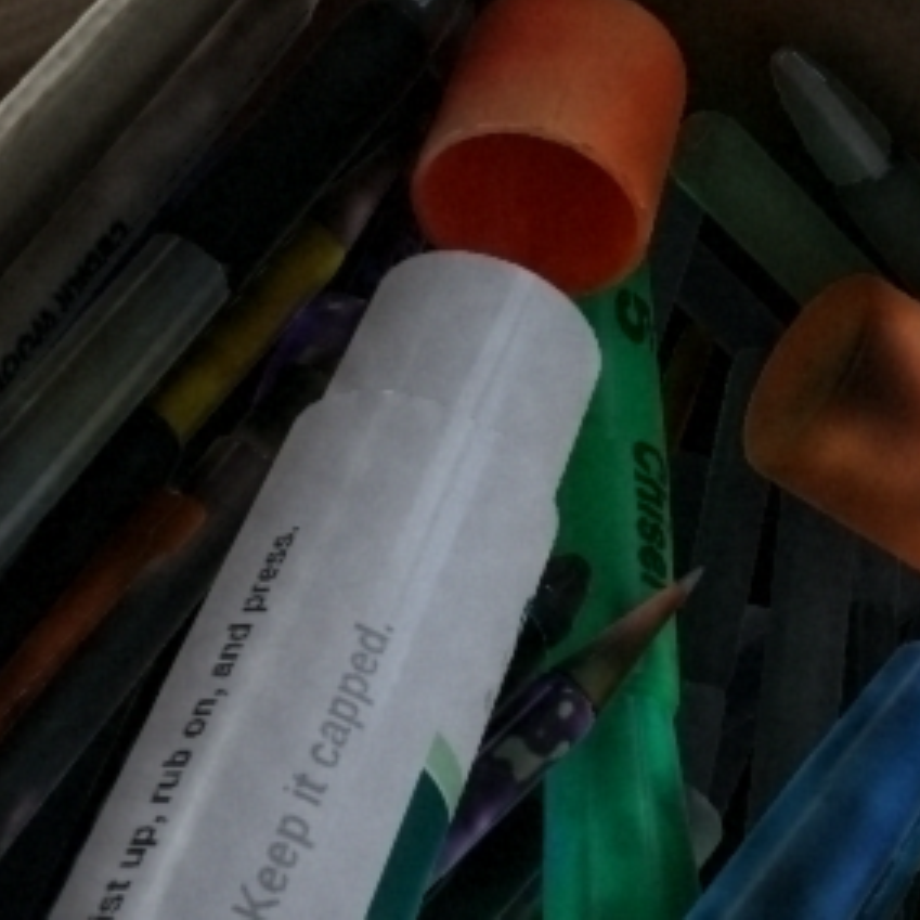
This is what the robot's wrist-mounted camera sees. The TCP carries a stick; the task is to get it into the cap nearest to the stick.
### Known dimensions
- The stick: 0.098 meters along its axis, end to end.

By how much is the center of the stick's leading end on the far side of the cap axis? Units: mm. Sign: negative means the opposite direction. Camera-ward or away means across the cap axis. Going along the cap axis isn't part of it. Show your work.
Leading end at (486, 336), cap at (528, 215)
Gap along the axis ≈ 22.1 mm
Pushed straight in, it lands at (537, 181)
Its miss has a component of 34.9 px toward the camera
Scale that way ≈ 6.43 px/mm
Offset = 34.9 / 6.43 = 5.4 mm
So: -5.4
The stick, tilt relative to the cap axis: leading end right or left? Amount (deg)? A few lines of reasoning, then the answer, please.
Leading end at (486, 336)
50 mm back along its center line: (299, 772)
If it were straight, that would be at (338, 783)
The difference has a component of 41.2 px left
At about 12.12 px/mm, that's 41.2 / 12.12 = 3.4 mm
Its tail end leans asin(3.4 / 50) = 4° that way, so its leading end points right
So: 4° right
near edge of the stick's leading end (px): (510, 262)
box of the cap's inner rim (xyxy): [420, 133, 637, 292]
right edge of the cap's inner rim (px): (635, 250)
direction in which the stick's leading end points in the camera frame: [0.29, -0.68, 0.67]
